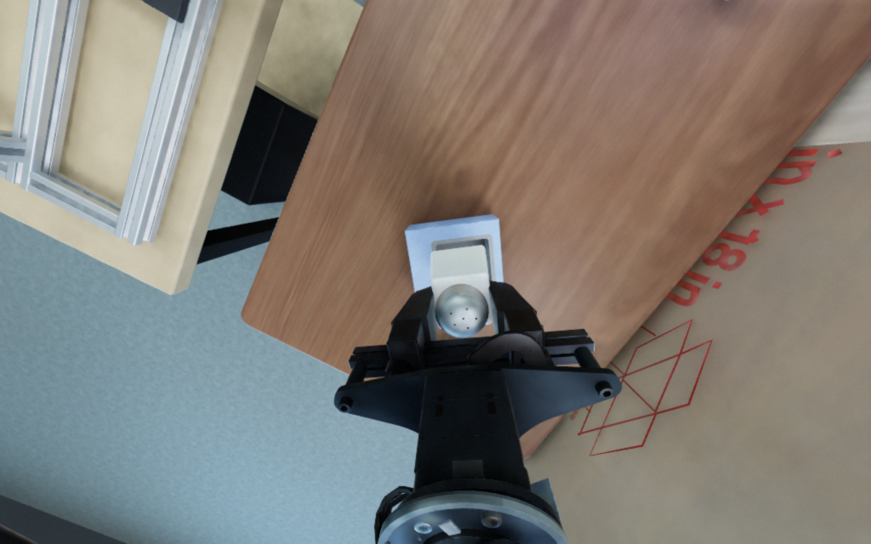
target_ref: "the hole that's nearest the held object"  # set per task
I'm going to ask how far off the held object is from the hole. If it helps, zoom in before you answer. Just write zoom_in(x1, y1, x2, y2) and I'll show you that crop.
zoom_in(380, 200, 550, 370)
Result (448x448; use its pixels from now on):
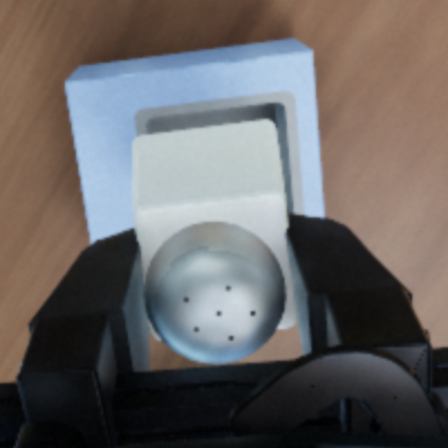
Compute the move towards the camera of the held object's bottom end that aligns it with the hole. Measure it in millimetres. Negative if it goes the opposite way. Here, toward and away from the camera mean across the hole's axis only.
-4
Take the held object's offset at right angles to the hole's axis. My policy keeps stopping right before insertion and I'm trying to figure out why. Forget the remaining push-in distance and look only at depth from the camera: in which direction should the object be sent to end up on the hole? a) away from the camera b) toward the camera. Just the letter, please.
a
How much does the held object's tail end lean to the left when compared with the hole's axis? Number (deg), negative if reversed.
1
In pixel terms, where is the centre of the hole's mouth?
(221, 174)
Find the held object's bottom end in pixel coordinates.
(210, 191)
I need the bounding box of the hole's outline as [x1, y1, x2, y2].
[145, 101, 295, 242]
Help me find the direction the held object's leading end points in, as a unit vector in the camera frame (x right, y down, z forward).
[0.06, -0.28, 0.96]
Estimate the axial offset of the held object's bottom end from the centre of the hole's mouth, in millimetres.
30
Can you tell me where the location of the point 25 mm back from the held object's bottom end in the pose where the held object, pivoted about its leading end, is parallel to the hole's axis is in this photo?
(215, 222)
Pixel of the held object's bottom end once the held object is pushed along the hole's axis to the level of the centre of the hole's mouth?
(206, 162)
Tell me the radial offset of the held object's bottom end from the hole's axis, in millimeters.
6
